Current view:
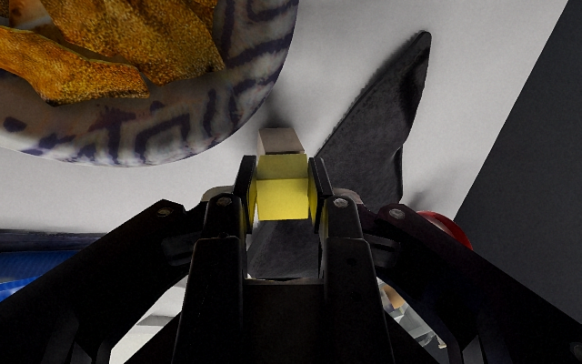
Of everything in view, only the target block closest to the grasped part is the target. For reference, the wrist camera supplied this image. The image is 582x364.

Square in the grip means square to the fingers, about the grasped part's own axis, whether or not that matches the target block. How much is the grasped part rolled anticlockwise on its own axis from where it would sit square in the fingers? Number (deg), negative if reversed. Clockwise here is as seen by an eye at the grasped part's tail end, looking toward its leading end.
2
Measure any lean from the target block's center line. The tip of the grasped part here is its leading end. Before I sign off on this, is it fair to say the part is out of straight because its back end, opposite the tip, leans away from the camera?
No
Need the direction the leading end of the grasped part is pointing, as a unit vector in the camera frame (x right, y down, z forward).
[-0.04, -0.55, 0.83]
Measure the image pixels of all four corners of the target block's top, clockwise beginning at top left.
(265, 152), (305, 150), (299, 175), (262, 178)
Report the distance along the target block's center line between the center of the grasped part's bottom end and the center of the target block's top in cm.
0.71 cm
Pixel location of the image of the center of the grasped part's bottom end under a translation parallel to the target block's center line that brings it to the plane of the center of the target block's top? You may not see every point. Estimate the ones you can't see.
(280, 166)
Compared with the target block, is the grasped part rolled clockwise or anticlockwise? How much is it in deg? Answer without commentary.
8 deg anticlockwise
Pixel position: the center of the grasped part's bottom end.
(283, 173)
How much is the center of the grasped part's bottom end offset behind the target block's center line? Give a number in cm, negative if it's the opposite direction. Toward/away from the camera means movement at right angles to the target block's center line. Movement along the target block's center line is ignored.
0.10
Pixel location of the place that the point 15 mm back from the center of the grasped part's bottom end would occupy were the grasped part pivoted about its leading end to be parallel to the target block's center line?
(290, 189)
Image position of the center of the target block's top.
(283, 164)
